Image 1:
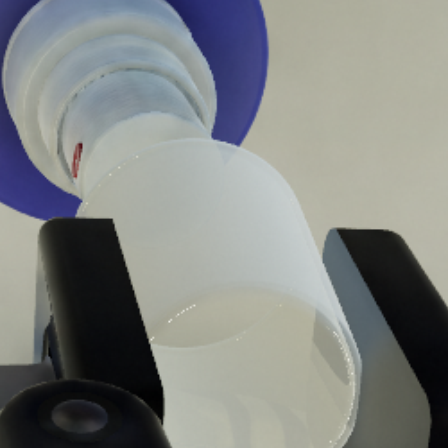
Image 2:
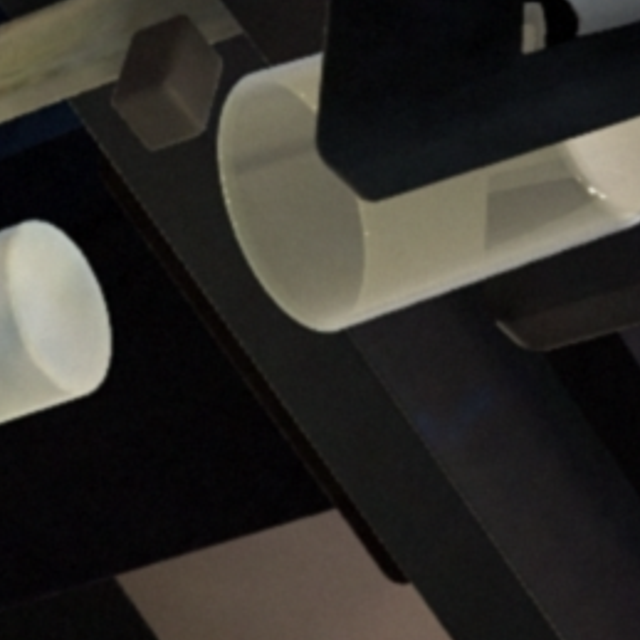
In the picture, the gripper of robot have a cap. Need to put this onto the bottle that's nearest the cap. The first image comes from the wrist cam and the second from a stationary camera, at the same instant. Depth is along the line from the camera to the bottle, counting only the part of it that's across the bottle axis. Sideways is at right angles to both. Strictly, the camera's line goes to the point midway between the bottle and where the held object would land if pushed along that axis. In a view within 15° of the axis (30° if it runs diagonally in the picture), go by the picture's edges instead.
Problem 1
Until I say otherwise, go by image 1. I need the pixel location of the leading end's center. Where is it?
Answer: (187, 247)
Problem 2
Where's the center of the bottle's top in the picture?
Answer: (153, 182)
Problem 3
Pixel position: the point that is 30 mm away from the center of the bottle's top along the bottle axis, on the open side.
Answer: (199, 281)
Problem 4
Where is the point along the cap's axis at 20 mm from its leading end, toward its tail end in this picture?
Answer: (219, 336)
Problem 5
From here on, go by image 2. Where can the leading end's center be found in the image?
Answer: (294, 201)
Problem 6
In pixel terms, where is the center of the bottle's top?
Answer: (63, 305)
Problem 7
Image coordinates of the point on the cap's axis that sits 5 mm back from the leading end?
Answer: (341, 186)
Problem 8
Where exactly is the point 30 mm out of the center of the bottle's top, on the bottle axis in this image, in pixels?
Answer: (335, 210)
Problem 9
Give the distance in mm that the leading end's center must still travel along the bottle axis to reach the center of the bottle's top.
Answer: 26.0 mm
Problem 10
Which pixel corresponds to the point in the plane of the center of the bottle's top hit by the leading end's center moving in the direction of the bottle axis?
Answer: (60, 284)
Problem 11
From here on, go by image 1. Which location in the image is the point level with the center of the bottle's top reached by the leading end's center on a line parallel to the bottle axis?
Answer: (148, 166)
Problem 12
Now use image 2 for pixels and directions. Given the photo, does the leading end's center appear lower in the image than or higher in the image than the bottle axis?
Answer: Higher
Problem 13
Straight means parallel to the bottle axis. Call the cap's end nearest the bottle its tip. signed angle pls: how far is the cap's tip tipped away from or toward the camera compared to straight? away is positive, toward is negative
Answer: +3°
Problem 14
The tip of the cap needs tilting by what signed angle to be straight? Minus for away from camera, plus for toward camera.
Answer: +3°
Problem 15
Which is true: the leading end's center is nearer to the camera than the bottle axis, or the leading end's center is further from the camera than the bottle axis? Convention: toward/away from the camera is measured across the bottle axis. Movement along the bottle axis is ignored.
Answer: Further
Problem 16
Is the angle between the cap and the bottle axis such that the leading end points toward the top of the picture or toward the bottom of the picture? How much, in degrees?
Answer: 1° up
